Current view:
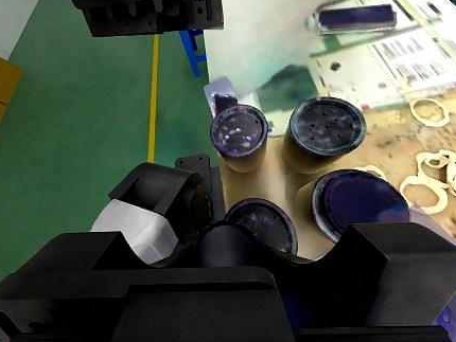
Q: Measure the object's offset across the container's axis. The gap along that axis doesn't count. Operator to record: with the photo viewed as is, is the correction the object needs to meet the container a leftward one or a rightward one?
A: Rightward

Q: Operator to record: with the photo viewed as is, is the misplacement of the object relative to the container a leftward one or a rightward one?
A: Leftward

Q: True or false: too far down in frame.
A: True

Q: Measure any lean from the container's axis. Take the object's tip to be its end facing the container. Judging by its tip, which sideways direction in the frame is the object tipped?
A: Left

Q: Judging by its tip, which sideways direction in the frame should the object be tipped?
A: Right

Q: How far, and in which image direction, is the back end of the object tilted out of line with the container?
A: 13° to the right
